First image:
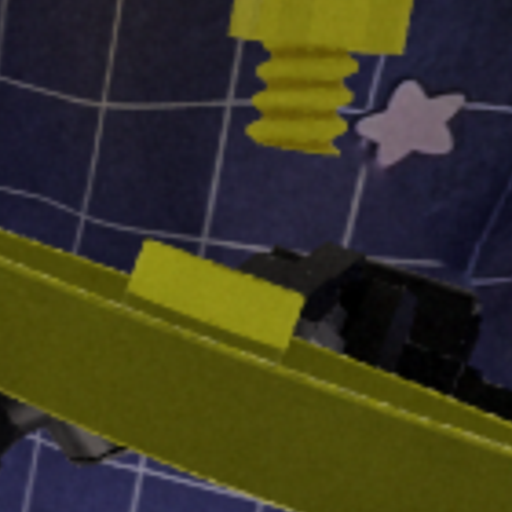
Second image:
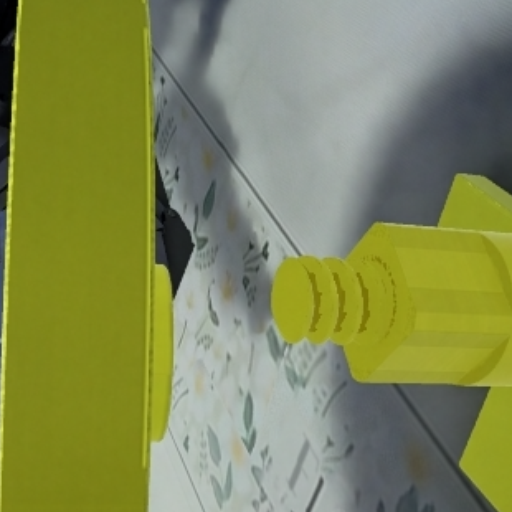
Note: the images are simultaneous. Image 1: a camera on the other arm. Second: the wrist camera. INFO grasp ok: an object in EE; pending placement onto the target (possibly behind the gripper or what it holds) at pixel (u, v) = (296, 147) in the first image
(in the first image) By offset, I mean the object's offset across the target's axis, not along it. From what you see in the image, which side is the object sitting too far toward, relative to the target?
The left
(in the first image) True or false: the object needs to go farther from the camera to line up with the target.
False
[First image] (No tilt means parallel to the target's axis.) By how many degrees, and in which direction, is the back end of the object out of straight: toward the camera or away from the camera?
11°, toward the camera
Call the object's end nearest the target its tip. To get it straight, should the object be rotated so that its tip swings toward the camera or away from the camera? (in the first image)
Toward the camera
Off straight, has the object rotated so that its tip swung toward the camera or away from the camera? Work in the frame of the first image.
Away from the camera
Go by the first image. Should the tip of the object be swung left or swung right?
It should be swung left.
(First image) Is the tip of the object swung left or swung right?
It's swung right.
